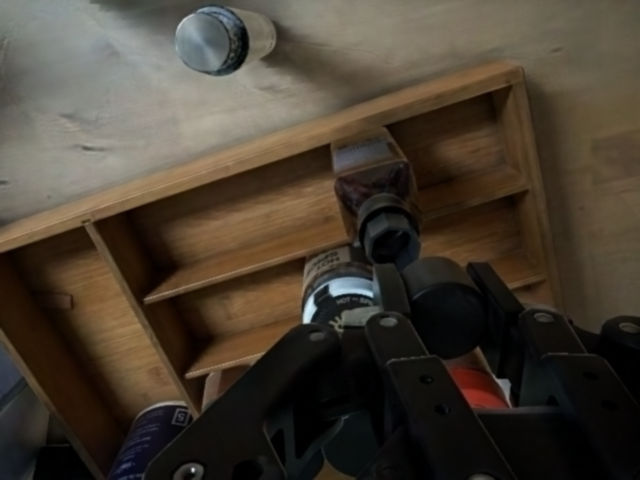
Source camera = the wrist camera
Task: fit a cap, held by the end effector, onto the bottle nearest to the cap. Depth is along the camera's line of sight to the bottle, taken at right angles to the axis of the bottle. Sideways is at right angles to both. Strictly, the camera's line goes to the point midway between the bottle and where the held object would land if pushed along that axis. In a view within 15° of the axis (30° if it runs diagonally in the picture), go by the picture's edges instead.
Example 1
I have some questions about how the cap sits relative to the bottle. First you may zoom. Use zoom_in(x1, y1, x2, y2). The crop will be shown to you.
zoom_in(350, 220, 520, 390)
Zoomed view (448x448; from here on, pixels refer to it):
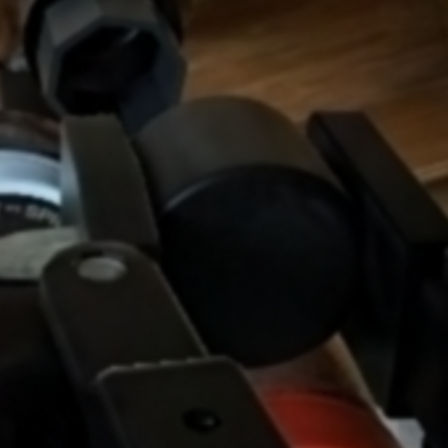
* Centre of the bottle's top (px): (116, 81)
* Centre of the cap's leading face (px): (215, 188)
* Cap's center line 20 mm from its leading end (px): (252, 271)
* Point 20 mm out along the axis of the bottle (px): (136, 142)
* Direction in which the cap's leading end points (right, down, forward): [-0.01, -0.38, 0.93]
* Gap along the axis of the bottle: 33 mm
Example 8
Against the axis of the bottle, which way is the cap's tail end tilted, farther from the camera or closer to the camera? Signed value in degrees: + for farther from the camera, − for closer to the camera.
-0.5
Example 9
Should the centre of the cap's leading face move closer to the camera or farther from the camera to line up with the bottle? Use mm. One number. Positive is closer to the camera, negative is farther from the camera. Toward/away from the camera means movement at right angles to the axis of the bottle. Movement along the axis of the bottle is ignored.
3
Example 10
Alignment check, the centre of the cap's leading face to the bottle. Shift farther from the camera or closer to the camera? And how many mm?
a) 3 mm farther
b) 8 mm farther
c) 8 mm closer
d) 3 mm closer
d
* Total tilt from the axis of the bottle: 0.8°
